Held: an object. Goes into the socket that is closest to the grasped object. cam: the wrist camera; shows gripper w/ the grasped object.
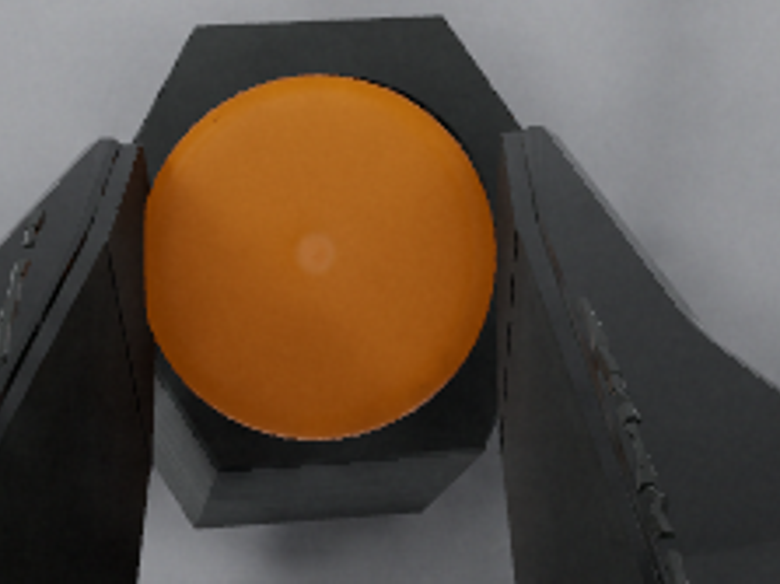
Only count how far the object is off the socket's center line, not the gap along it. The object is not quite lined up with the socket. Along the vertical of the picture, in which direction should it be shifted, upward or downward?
Upward
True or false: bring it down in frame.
False
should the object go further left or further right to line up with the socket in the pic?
further right
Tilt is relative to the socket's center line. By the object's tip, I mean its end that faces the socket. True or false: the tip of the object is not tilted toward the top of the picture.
False
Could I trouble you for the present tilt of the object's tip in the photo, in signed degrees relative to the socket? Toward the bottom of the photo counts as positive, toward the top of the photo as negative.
-10.4°
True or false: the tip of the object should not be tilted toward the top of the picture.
True
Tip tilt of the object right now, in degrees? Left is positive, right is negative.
-7.9°
